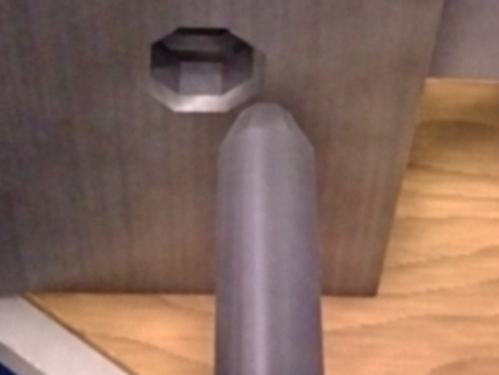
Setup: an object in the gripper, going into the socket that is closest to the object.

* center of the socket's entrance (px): (202, 70)
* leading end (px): (265, 117)
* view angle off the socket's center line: 49°
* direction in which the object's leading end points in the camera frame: [-0.01, -0.70, 0.71]
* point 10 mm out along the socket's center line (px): (199, 161)
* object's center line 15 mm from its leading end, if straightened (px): (267, 263)
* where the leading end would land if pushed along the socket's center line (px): (264, 91)
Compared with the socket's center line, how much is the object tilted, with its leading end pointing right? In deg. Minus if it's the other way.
0
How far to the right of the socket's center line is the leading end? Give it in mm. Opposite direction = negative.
+6
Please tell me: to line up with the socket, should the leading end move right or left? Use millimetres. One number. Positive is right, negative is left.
-6
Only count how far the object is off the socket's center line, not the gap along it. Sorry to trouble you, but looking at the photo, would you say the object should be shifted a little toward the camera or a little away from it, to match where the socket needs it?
toward
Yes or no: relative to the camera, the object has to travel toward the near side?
Yes
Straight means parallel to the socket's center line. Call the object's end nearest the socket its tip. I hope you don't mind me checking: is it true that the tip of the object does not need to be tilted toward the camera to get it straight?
No
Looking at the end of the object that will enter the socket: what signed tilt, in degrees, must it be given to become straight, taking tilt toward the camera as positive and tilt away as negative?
5°
